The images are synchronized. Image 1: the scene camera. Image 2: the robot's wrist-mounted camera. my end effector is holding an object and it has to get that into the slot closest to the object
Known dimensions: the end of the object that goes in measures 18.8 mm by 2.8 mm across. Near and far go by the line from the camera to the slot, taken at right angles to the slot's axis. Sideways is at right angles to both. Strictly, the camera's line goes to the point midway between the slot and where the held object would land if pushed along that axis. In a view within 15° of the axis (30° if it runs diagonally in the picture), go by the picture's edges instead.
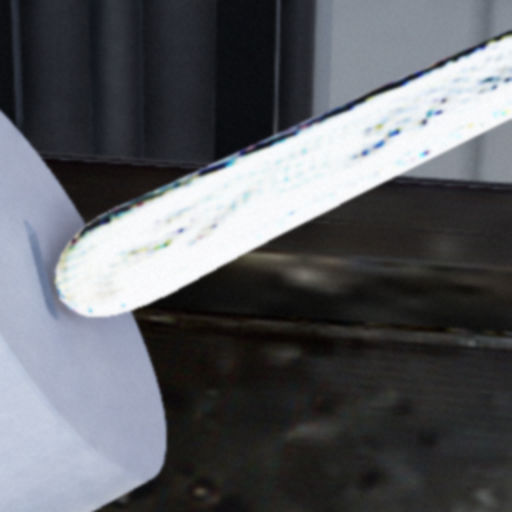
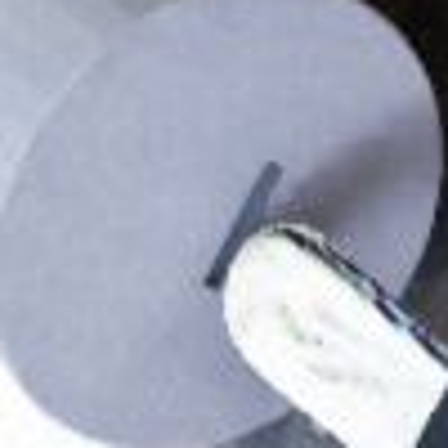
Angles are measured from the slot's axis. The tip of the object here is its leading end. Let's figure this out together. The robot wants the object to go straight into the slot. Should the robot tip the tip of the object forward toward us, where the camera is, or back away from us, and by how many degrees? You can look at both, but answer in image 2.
Back away from us, 5.2 degrees.
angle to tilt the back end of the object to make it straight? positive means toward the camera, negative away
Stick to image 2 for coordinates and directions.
+5.2°
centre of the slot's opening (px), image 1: (41, 270)
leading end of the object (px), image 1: (57, 290)
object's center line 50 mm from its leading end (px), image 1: (365, 146)
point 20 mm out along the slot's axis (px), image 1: (156, 204)
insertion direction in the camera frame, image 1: [-0.82, 0.47, 0.32]
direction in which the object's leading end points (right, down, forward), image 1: [-0.87, 0.41, 0.28]
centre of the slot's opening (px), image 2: (243, 225)
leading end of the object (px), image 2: (239, 258)
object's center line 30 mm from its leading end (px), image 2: (374, 375)
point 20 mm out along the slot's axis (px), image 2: (322, 290)
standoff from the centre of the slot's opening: 1.2 mm
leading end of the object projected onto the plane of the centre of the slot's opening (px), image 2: (235, 254)
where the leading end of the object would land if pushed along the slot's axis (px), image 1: (50, 294)
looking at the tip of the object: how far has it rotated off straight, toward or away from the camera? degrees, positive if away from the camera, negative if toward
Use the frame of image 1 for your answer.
-2.5°
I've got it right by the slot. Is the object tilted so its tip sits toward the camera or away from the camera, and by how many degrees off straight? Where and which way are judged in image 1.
Tip toward the camera, 2.5°
